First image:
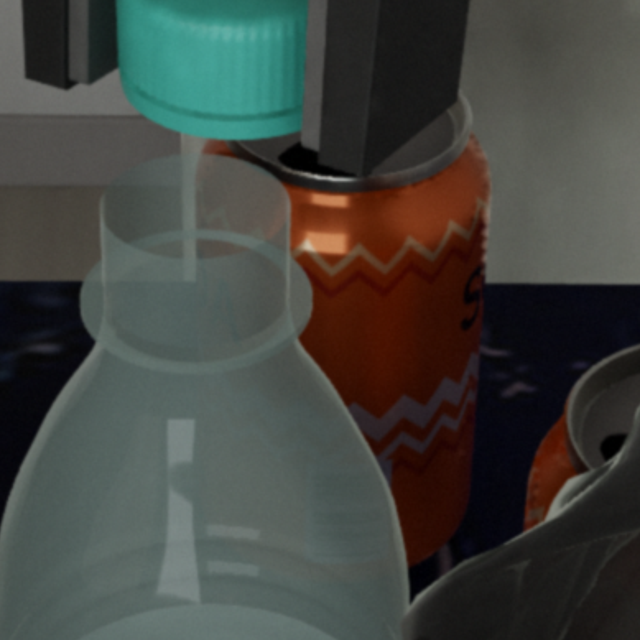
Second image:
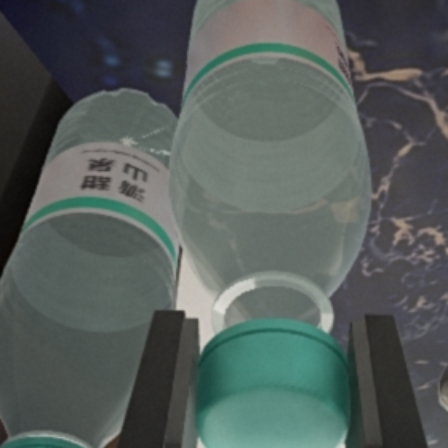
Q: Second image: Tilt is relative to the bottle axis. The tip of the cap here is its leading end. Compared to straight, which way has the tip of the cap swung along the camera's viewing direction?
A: Toward the camera
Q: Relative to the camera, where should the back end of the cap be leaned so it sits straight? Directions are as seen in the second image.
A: Toward the camera
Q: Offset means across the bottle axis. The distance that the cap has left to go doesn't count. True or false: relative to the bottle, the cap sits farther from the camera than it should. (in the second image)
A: False
